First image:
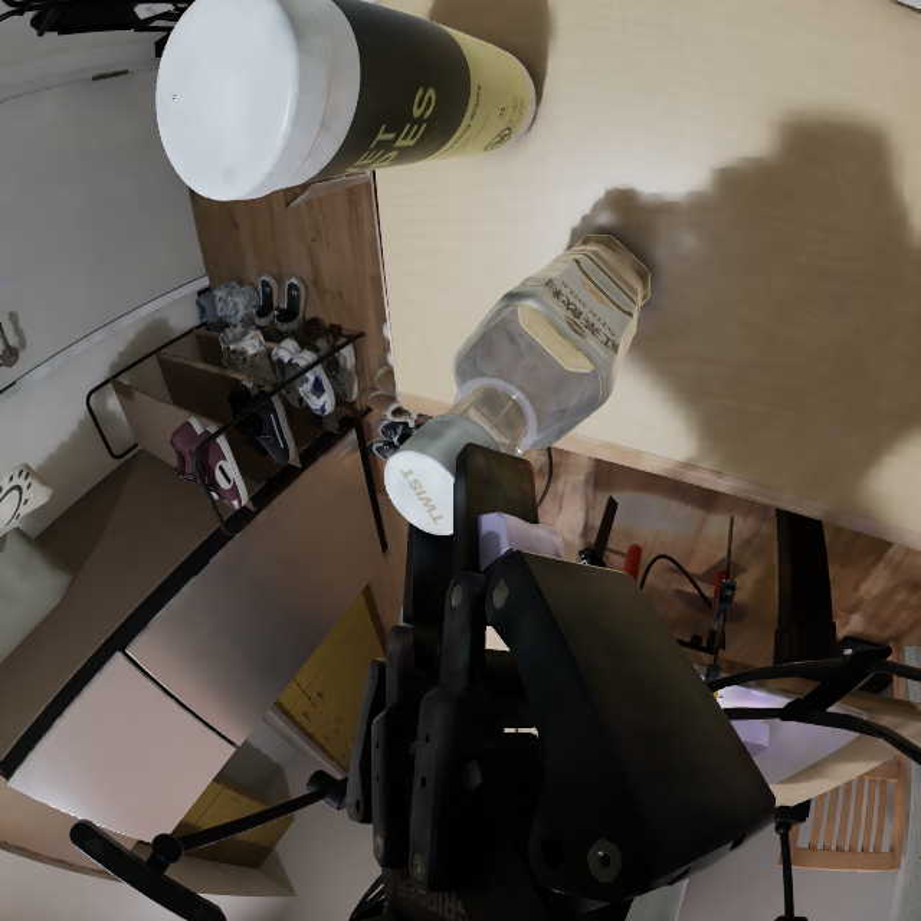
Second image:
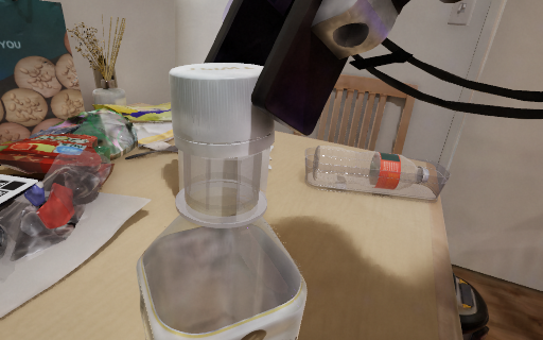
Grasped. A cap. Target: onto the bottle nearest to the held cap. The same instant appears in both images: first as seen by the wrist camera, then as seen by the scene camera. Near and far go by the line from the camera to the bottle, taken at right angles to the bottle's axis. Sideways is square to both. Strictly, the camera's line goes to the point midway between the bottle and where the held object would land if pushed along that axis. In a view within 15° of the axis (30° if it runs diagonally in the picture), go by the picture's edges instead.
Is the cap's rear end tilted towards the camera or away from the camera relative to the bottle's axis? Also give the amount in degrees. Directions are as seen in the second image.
Towards, 1°
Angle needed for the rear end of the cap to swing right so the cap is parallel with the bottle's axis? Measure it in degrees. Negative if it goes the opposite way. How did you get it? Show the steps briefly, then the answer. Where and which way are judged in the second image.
Leading end at (225, 138)
20 mm back along its center line: (221, 74)
If it were straight, that would be at (227, 74)
The difference has a component of 5.8 px left
At about 3.41 px/mm, that's 5.8 / 3.41 = 1.7 mm
Its rear end leans asin(1.7 / 20) = 5° that way, so its leading end points right
Answer: 5
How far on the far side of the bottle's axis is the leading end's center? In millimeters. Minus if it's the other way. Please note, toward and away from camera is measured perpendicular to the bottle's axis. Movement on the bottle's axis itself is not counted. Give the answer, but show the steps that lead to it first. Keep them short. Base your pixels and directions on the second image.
The second image: leading end at (225, 138), bottle at (223, 145)
The first image: leading end at (461, 458), bottle at (468, 451)
Let g be the gap along the axis, d the offset away from the second image's camera, and s the offset to the right in the second image
s ≈ 0.6 mm
In the second image it looks 2.3 mm out along the axis: 0.94 g + 0.34 d = 2.3
In the first image it looks 3.4 mm out along the axis: 0.71 g - 0.62 d + 0.34 s = 3.4
Solving: g = 3.0 mm, d = -1.7 mm
Answer: -1.7
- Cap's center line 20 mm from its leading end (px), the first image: (426, 493)
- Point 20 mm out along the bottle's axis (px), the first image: (438, 489)
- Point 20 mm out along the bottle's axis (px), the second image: (225, 84)
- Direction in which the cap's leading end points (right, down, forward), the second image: [-0.01, 0.90, 0.43]
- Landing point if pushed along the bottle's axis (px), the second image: (225, 147)
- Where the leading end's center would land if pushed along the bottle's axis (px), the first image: (465, 453)
